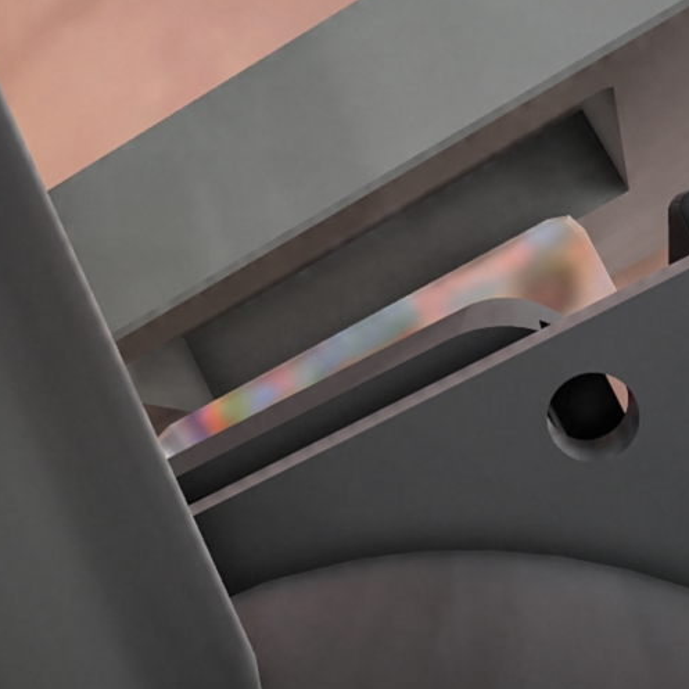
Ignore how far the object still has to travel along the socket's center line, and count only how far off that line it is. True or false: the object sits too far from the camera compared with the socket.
True

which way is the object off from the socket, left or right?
left

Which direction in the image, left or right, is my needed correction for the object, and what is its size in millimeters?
Right, 3 mm

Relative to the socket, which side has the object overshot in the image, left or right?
Left

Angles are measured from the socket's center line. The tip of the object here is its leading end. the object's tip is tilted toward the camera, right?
no

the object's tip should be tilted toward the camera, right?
yes
